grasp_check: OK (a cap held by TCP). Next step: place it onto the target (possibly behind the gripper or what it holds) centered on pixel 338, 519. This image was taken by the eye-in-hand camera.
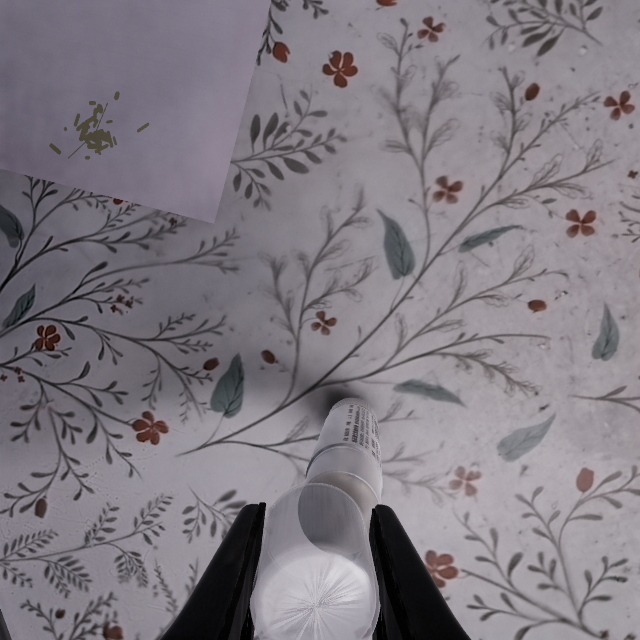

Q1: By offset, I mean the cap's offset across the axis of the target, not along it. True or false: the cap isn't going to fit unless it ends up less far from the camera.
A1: True
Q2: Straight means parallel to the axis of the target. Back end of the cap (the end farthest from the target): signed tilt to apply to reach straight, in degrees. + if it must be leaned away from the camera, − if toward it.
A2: 2°
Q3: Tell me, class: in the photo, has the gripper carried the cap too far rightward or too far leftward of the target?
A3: It has carried it too far leftward.
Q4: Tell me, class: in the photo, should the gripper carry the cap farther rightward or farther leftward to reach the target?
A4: It should carry it farther rightward.
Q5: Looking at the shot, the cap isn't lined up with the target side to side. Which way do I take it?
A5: Right
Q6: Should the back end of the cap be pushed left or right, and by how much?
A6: Left, 8°
